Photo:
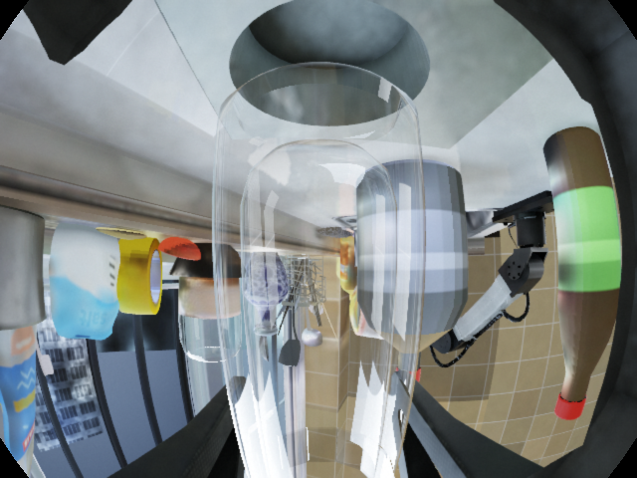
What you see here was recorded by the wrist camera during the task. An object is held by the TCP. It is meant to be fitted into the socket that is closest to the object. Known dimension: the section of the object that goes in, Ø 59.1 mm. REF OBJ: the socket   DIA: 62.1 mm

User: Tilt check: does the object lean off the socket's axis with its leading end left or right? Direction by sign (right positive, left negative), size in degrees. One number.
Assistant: -1
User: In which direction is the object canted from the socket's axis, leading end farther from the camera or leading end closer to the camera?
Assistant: closer
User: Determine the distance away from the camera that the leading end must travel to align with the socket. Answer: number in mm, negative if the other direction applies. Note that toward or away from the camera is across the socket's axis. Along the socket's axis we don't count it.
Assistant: -4.2
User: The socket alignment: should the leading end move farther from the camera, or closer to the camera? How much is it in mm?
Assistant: closer, 4.2 mm
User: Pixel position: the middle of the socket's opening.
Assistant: [329, 77]
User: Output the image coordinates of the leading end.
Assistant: [317, 111]
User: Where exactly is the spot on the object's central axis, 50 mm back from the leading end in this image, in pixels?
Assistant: [319, 276]
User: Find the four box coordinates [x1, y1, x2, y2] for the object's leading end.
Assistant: [229, 58, 406, 140]
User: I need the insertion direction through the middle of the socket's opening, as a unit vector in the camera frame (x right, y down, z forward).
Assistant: [0.00, -0.99, 0.10]
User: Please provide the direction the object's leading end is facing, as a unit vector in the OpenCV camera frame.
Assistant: [-0.01, -1.00, -0.02]
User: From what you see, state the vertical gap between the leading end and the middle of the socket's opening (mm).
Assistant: 10.5 mm
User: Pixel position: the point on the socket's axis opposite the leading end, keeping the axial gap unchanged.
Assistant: [330, 103]
